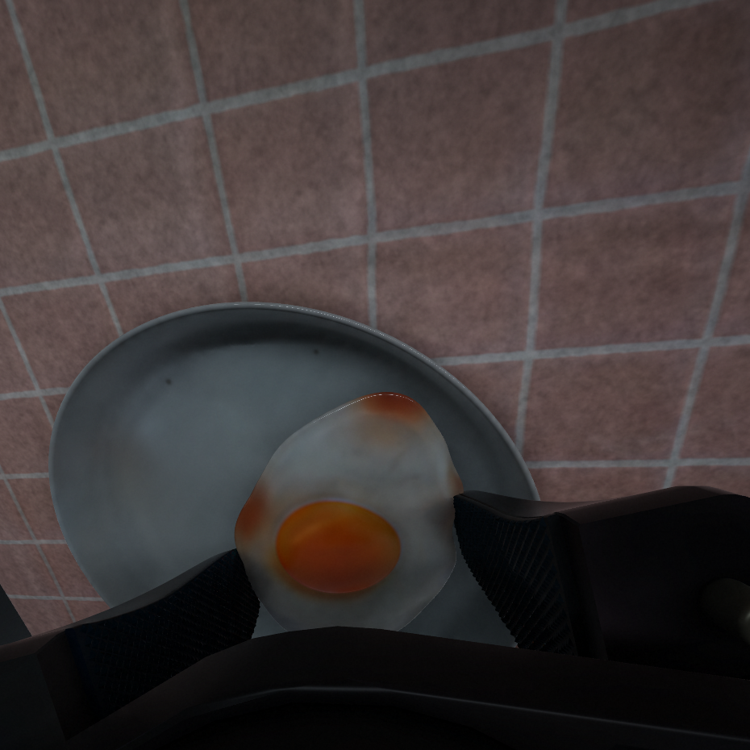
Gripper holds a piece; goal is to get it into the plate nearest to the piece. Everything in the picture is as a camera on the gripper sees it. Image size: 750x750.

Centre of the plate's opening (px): [276, 558]
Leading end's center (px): [351, 540]
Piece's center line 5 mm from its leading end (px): [352, 551]
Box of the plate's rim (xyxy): [55, 310, 539, 712]
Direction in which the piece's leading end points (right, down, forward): [-0.05, -0.38, 0.92]
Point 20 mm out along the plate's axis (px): [256, 604]
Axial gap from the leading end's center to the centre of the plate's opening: 8.6 mm
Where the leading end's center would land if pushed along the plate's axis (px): [355, 522]
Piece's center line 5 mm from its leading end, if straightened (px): [349, 552]
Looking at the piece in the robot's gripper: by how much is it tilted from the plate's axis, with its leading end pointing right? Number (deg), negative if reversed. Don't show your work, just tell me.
-12
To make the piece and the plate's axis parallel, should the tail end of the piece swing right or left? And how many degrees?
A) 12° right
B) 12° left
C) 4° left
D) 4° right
B
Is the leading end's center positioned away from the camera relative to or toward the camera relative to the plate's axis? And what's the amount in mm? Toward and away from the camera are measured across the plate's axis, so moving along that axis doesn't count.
27.6 mm toward
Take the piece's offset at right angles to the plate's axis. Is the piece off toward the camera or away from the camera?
toward the camera
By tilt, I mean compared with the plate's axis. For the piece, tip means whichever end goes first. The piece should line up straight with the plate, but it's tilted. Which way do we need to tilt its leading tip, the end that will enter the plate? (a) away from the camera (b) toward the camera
b
